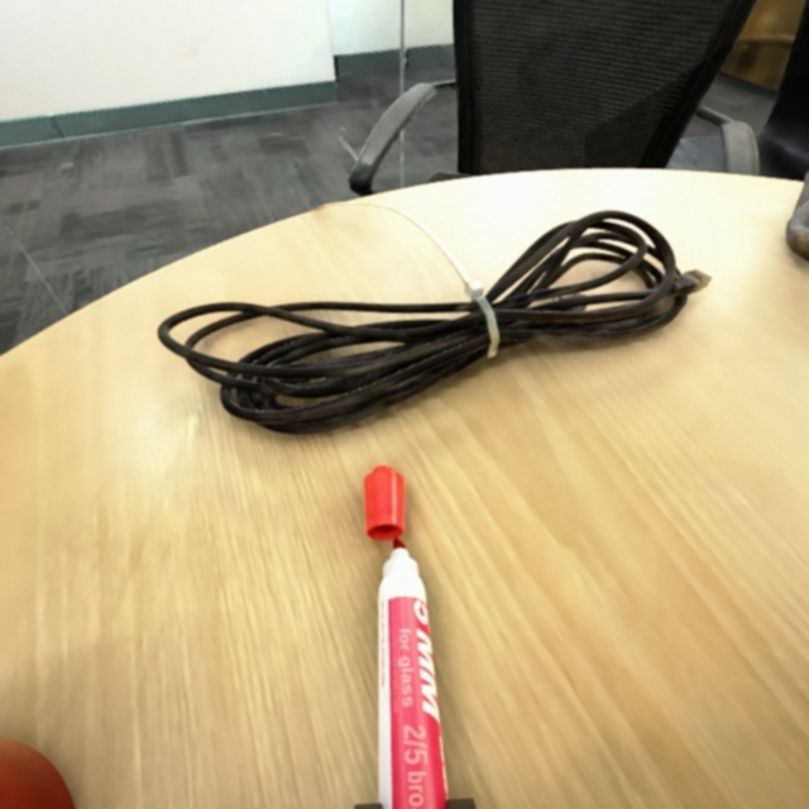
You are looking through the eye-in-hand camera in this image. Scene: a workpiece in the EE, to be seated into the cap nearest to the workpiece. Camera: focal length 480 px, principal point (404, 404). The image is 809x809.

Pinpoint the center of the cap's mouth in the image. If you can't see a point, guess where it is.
(384, 532)

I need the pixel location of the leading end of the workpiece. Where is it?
(397, 540)

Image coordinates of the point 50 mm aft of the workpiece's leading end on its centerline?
(403, 666)

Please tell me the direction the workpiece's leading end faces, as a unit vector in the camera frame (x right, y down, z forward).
[-0.05, -0.54, 0.84]

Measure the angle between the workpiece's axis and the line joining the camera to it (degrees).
49 degrees

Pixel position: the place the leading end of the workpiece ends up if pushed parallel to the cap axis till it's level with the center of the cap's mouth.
(397, 535)

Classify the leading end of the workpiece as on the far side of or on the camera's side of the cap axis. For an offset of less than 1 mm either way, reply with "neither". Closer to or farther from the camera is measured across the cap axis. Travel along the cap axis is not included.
Far side

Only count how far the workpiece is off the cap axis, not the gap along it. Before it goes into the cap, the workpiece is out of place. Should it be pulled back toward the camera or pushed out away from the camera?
Pulled back

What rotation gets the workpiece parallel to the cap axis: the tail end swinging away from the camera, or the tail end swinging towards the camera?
Away

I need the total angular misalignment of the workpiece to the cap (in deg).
16 degrees
